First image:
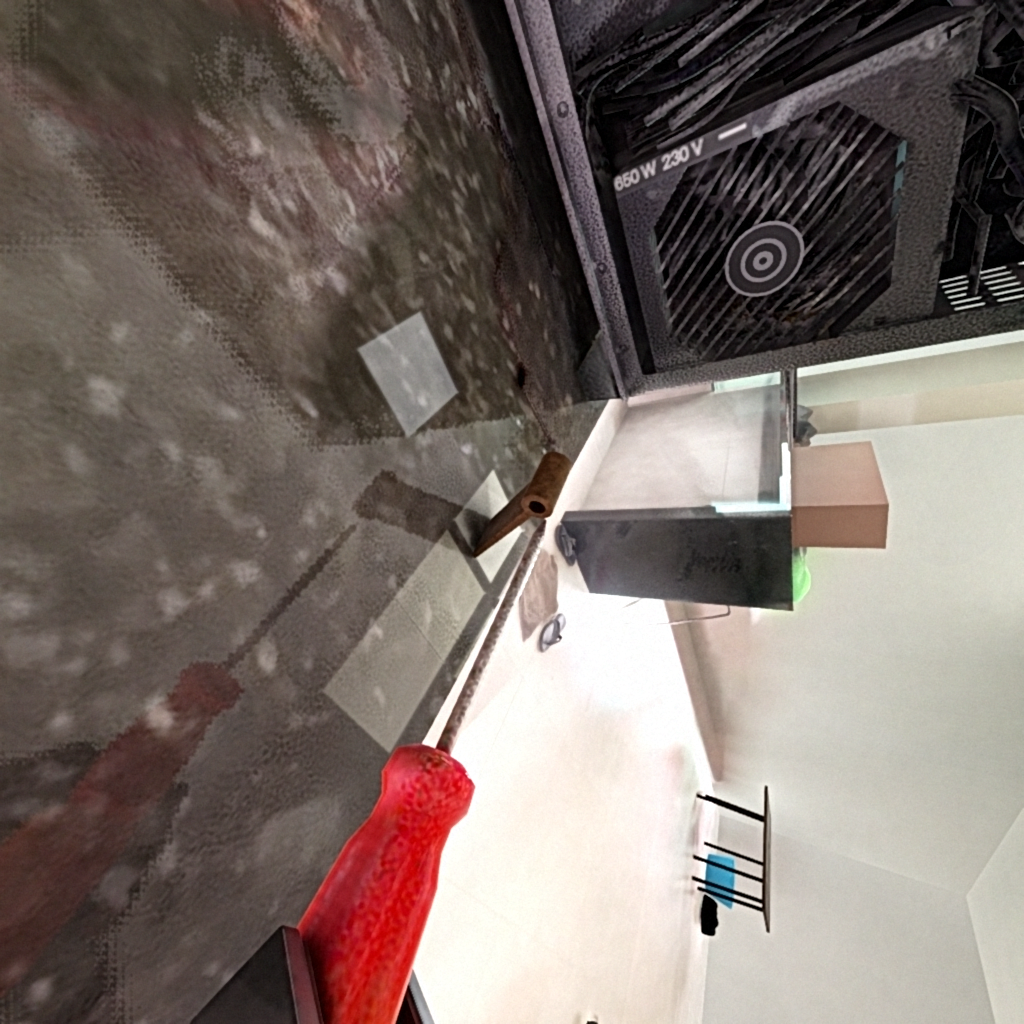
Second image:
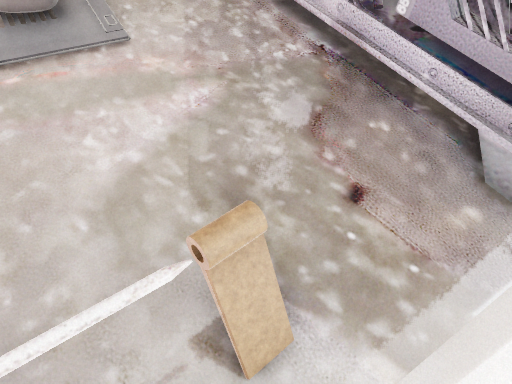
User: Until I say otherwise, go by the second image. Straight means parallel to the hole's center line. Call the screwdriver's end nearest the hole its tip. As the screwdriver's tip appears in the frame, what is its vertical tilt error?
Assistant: Tip tilted down
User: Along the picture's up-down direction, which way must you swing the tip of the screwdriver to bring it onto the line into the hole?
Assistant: Upward
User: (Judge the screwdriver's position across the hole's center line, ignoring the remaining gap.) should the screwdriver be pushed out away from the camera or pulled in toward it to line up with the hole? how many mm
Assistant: pushed out away from the camera, 5.2 mm
